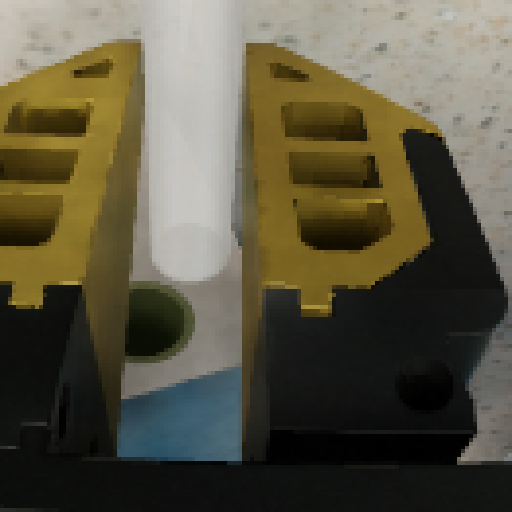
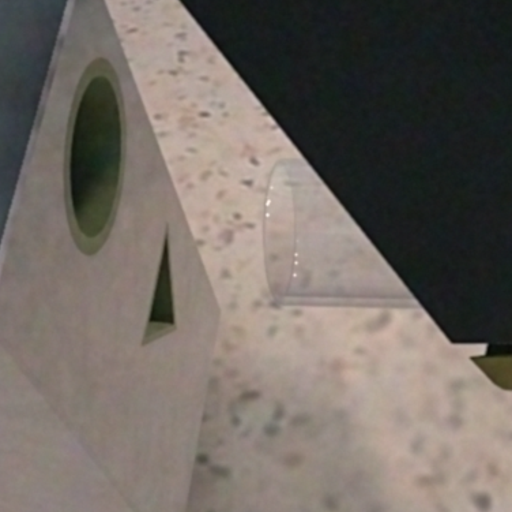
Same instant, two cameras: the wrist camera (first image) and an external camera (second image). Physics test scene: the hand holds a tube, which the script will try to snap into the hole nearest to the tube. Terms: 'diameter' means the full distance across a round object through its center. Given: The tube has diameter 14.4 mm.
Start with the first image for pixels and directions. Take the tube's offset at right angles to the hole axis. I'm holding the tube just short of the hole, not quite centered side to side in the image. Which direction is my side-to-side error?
Rightward.
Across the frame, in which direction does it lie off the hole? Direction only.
right
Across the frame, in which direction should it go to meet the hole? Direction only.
left
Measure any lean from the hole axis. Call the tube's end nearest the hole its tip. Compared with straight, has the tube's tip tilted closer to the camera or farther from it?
Farther from the camera.
